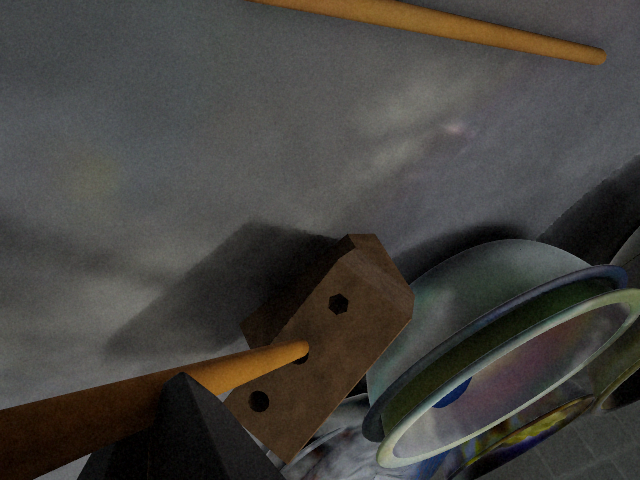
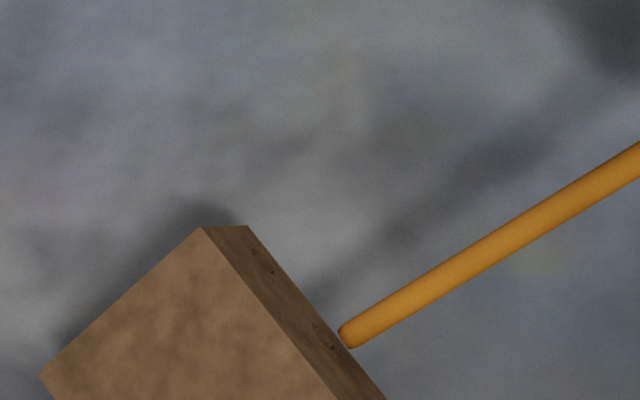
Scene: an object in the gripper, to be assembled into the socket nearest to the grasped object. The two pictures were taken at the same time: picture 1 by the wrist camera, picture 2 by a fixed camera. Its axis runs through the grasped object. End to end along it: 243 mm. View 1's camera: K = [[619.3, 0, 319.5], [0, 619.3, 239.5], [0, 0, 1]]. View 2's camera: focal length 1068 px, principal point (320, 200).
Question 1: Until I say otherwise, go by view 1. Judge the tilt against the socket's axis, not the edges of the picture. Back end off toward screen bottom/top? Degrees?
Toward screen top, 10°

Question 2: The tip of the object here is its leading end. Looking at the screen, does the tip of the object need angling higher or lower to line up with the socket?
Higher

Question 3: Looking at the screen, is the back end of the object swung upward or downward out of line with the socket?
upward

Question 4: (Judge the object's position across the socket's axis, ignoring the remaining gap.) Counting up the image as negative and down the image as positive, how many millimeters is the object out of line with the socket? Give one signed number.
-3.2 mm

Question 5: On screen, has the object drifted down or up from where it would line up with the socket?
Up

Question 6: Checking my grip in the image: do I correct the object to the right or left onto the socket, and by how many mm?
Left, 1.7 mm

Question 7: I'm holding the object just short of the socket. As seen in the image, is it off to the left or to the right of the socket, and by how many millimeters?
To the right, 1.7 mm
